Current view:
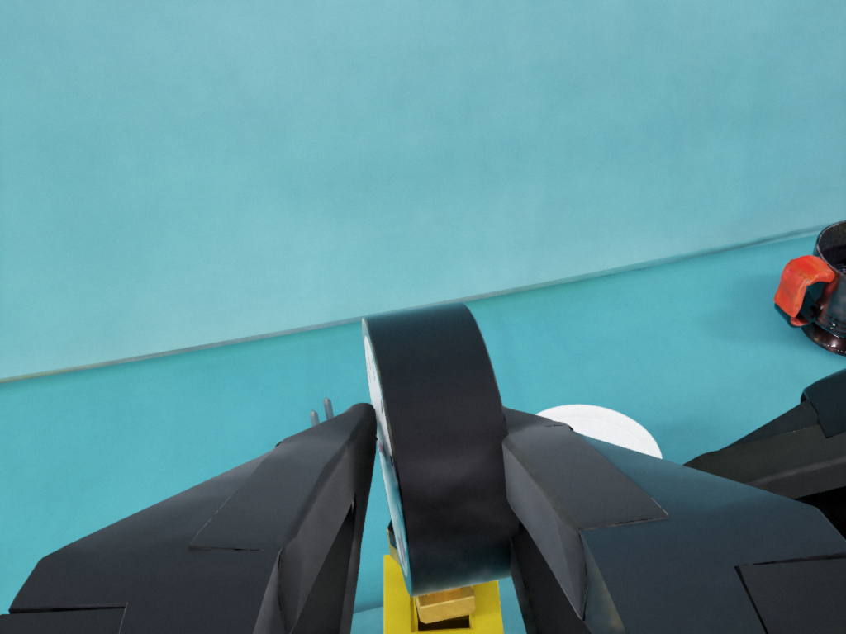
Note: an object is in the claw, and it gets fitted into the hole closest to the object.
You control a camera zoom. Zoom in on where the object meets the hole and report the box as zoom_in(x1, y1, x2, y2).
zoom_in(360, 454, 540, 634)
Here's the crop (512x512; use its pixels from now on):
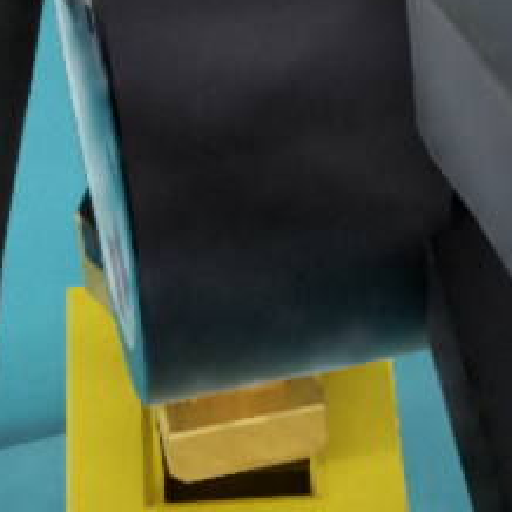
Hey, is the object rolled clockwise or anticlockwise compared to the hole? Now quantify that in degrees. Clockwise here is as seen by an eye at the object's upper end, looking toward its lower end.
anticlockwise, 9°
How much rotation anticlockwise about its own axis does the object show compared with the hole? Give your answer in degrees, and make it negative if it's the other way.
9
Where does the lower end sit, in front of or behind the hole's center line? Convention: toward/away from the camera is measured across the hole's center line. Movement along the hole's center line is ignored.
in front
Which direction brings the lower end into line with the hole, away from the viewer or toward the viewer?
away
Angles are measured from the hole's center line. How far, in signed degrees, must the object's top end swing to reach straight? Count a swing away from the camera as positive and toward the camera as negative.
-2°
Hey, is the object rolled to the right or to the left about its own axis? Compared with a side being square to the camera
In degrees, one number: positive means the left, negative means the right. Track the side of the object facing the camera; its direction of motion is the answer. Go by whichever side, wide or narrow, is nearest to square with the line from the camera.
-9
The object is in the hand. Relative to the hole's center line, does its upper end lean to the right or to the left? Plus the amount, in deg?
right, 1°
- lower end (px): (233, 413)
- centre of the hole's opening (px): (231, 419)
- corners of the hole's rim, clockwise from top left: (146, 349), (308, 340), (321, 492), (150, 502)
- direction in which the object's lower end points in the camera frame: [0.05, 0.76, 0.65]
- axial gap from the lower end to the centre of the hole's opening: 4 mm
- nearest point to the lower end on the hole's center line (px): (229, 391)
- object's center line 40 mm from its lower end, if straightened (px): (211, 96)
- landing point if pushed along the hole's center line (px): (235, 441)
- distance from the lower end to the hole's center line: 2 mm
